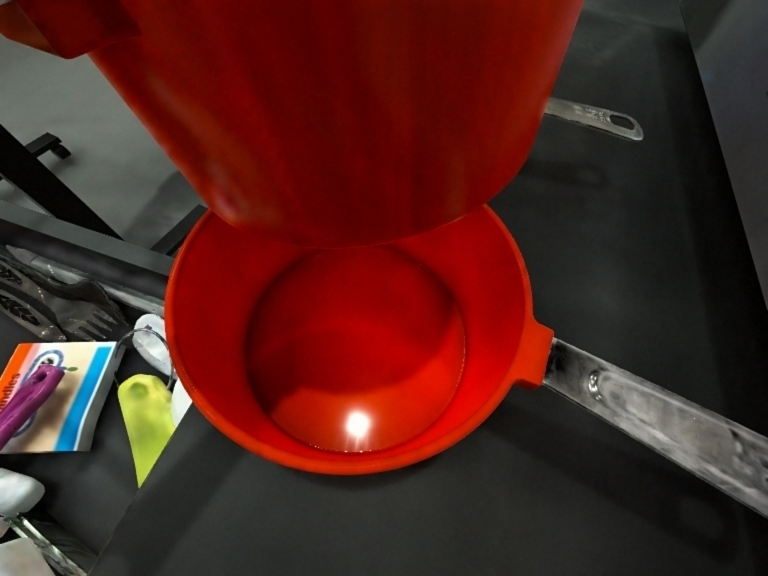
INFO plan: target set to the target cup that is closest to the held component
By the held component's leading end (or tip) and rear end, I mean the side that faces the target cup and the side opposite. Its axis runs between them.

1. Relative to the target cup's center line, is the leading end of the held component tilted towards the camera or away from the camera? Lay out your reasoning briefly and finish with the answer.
If it were straight, the held component would be seen about 55° from end-on
It's seen about 61° from end-on
Its rear end leans 61 - 55 = 6° away from the camera, so its leading end points towards the camera
Final answer: Towards

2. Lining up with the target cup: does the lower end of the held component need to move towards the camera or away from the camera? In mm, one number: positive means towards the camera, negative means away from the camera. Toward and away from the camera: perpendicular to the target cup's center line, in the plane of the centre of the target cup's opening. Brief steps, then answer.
Leading end at (360, 130), target cup at (356, 269)
Gap along the axis ≈ 23.1 mm
Pushed straight in, it lands at (360, 205)
Its miss has a component of 63.5 px away from the camera
Scale that way ≈ 3.01 px/mm
Offset = 63.5 / 3.01 = 21.1 mm
Final answer: 21.1

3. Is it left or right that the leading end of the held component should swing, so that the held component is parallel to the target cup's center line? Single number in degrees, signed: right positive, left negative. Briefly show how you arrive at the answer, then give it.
Leading end at (360, 130)
20 mm back along its center line: (340, 15)
If it were straight, that would be at (359, 19)
The difference has a component of 18.7 px left
At about 6.08 px/mm, that's 18.7 / 6.08 = 3.1 mm
Its rear end leans asin(3.1 / 20) = 9° that way, so its leading end points right
Final answer: -9
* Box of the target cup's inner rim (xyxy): [175, 155, 523, 459]
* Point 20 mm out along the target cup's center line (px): (354, 214)
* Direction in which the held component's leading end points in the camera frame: [0.10, 0.57, 0.82]
